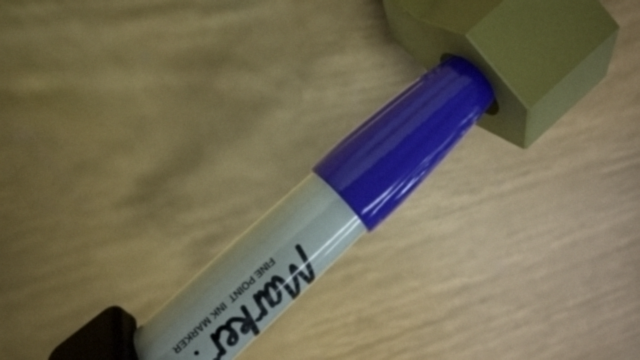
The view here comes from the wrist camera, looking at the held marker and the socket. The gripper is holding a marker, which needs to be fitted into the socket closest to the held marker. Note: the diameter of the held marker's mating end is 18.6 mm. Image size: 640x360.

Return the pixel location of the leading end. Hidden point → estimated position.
(471, 78)
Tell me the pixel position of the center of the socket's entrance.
(468, 84)
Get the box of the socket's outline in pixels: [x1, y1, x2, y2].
[440, 52, 498, 115]
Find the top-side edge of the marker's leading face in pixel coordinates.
(449, 55)
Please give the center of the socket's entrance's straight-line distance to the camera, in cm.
17.8 cm
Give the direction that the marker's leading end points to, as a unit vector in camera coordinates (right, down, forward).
[0.73, -0.67, 0.10]
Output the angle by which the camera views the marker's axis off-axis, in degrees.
69.1°
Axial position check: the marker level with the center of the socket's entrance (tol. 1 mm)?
yes
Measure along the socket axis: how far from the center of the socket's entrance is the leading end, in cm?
0.08 cm
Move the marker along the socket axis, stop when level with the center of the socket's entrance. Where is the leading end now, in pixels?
(474, 76)
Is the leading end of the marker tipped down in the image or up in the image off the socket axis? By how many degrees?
up, 0.7°
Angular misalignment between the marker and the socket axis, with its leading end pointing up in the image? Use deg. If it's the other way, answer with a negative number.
0.7
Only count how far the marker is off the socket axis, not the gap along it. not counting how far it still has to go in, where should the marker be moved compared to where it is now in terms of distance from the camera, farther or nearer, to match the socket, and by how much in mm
farther, 6.7 mm
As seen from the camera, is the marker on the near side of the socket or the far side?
near
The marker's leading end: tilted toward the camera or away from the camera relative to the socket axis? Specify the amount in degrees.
away, 1.4°
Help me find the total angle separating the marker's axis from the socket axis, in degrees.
1.6°
